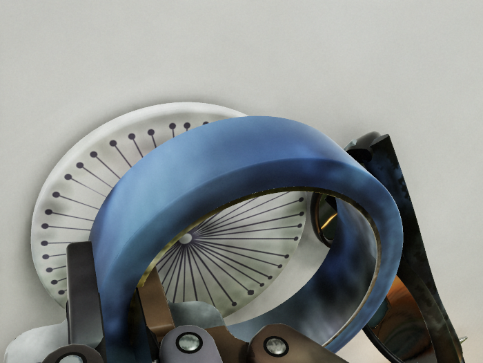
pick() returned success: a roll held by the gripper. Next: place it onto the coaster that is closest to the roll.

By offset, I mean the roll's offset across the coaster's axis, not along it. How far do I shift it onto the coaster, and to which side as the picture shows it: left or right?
15.9 mm to the left
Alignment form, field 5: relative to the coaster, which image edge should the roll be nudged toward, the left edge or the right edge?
Left edge
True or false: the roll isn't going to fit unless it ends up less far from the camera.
False
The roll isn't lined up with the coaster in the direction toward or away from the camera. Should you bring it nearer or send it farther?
Farther
